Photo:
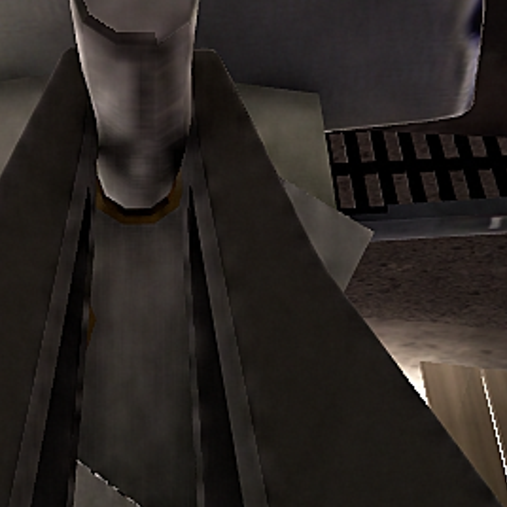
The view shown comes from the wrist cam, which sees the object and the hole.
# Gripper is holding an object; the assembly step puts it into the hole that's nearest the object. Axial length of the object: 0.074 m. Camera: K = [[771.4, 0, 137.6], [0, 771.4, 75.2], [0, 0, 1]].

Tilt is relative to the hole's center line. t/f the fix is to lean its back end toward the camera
false
